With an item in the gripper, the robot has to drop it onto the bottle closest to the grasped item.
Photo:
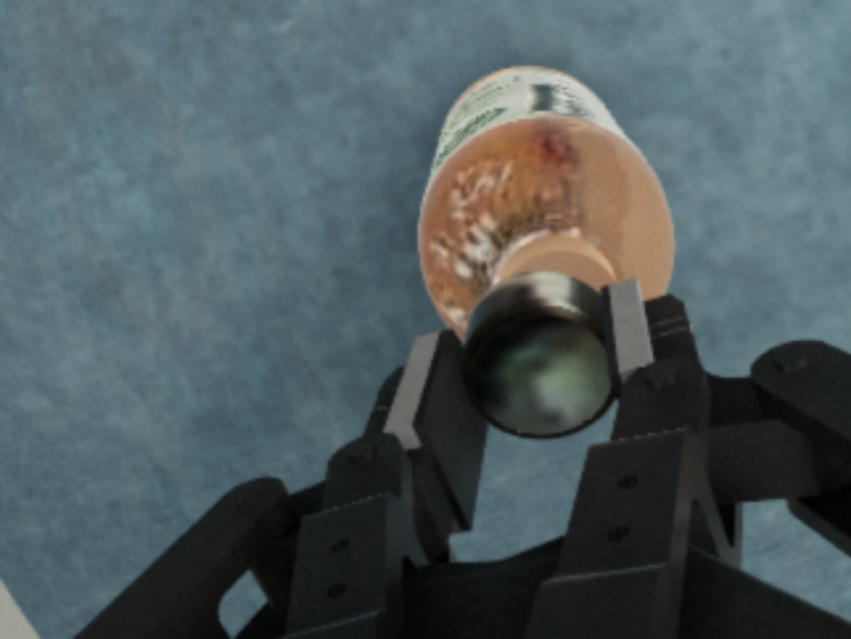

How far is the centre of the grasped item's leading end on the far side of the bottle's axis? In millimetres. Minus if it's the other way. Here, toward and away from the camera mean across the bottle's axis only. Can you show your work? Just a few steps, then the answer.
Leading end at [542, 338], bottle at [559, 311]
Gap along the axis ≈ 11.5 mm
Pushed straight on, it lands at [539, 318]
Its miss has a component of 3.0 px further from the camera
Scale that way ≈ 4.53 px/mm
Offset = 3.0 / 4.53 = 0.7 mm
Answer: +0.7

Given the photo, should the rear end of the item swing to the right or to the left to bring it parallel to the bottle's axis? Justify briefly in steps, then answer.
Leading end at [542, 338]
10 mm back along its center line: [543, 365]
If it were straight, that would be at [545, 358]
The difference has a component of 3.5 px to the left
At about 5.42 px/mm, that's 3.5 / 5.42 = 0.6 mm
Its rear end leans asin(0.6 / 10) = 3° that way, so its leading end points to the right
Answer: Right

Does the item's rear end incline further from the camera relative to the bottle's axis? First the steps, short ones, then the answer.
Leading end at [542, 338]
10 mm back along its center line: [543, 365]
If it were straight, that would be at [545, 358]
The difference has a component of 6.6 px further from the camera
At about 4.92 px/mm, that's 6.6 / 4.92 = 1.3 mm
Its rear end leans asin(1.3 / 10) = 7° that way, so its leading end points nearer to the camera
Answer: Yes
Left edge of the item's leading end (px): [466, 348]
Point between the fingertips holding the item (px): [542, 367]
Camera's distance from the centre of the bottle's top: 20.1 cm
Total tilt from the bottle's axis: 9 degrees
